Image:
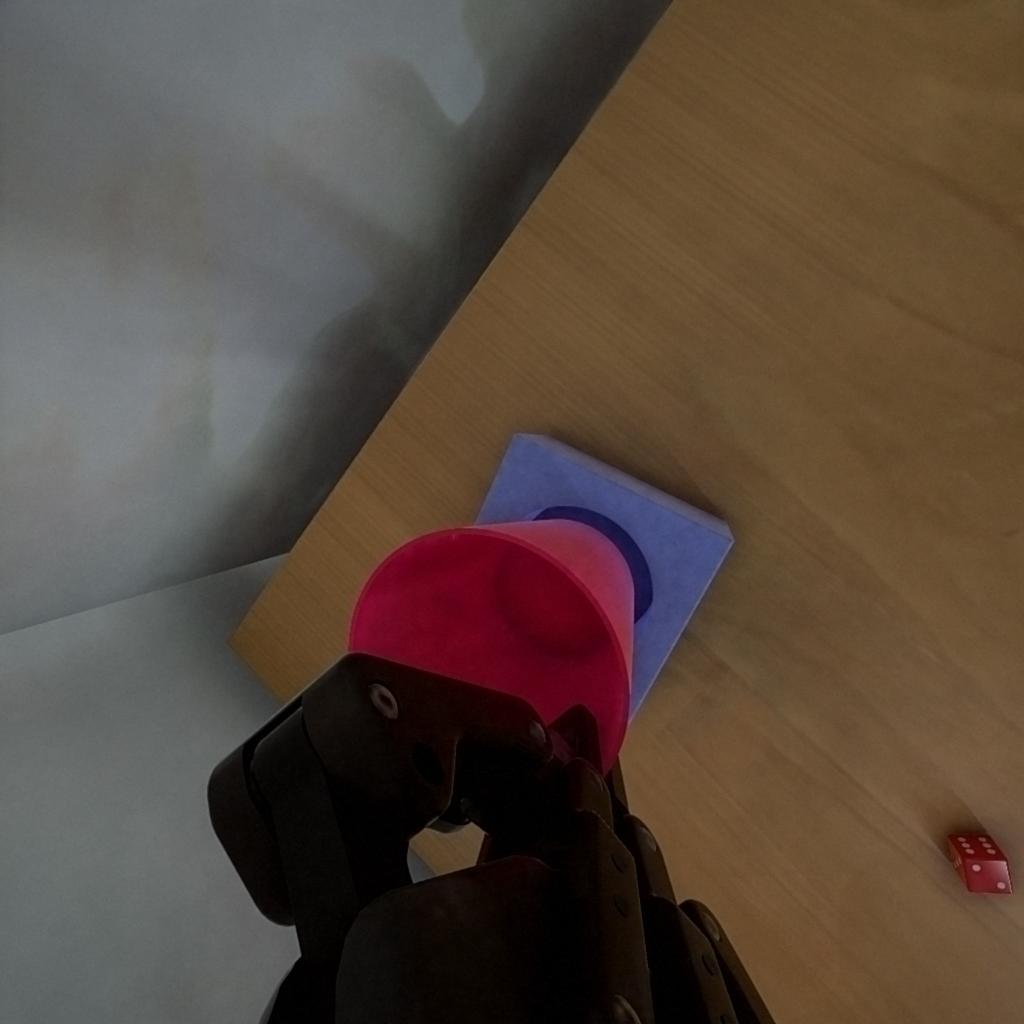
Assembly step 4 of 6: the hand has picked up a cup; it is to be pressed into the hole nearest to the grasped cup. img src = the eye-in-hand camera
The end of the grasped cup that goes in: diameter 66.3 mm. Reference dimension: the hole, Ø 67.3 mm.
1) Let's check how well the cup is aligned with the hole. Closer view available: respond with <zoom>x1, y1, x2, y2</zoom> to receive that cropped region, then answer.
<zoom>370, 390, 690, 710</zoom>
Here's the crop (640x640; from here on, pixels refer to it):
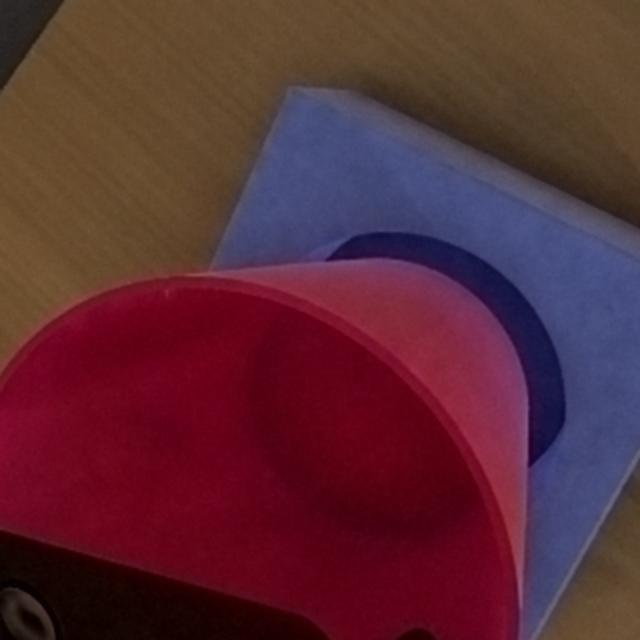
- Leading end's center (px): (384, 399)
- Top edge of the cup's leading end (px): (384, 257)
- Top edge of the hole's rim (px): (395, 231)
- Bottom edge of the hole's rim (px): (391, 559)
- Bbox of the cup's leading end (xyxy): [252, 257, 528, 536]
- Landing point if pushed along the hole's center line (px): (388, 394)

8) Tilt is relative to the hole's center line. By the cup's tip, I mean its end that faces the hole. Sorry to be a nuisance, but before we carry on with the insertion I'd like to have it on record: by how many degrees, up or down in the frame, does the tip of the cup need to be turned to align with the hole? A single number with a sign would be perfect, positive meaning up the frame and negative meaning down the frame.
-2°

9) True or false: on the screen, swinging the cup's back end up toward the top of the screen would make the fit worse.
False

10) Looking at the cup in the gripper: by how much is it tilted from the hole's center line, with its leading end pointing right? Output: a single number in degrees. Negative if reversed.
2

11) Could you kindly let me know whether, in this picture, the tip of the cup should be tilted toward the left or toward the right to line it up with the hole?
The tip should be tilted toward the left.

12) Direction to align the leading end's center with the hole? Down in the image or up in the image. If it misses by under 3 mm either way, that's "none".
none

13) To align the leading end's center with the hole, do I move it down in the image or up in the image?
Down

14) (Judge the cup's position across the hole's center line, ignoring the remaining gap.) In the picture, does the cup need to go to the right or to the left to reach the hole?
It needs to go to the right.

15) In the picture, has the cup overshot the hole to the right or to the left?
It has overshot to the left.
